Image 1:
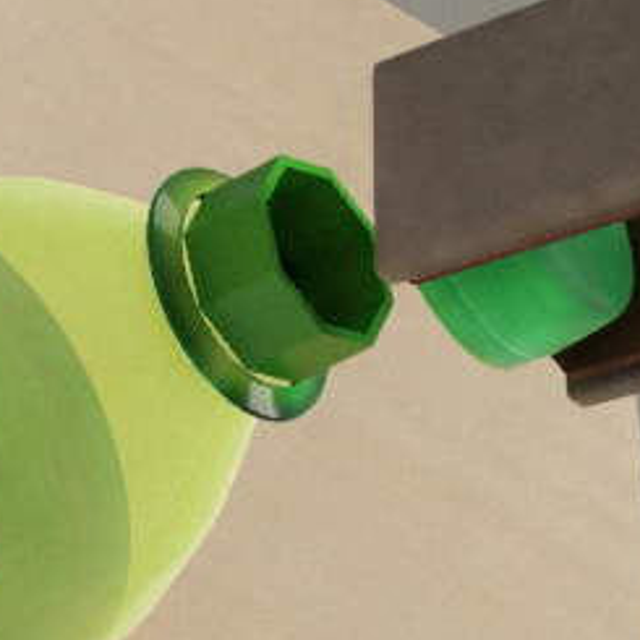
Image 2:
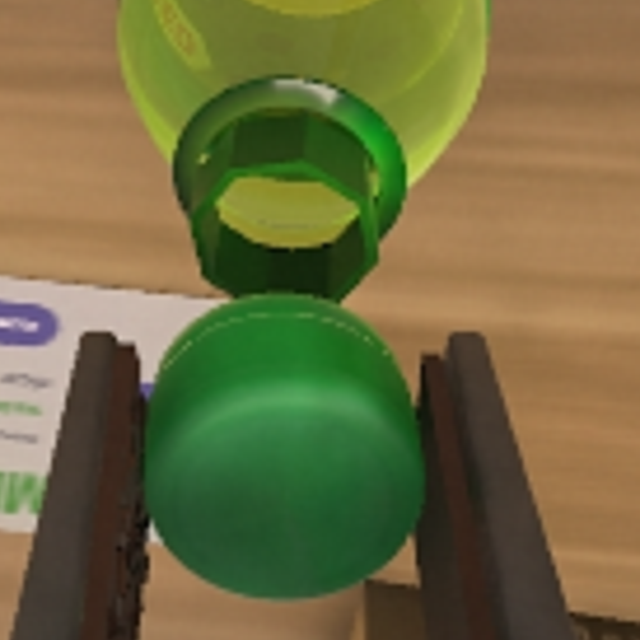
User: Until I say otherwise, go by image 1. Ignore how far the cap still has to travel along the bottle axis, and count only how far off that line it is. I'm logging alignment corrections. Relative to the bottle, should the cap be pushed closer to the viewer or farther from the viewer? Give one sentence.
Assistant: It should be pushed farther from the viewer.
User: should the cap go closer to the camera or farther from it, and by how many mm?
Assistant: farther from the camera, 4.6 mm
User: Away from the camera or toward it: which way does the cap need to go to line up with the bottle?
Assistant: away
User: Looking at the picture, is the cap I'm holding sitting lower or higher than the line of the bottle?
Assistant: lower
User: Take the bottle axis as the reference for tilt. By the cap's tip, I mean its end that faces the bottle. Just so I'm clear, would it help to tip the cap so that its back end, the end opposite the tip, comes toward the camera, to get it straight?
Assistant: Yes
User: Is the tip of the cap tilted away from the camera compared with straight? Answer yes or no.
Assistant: no
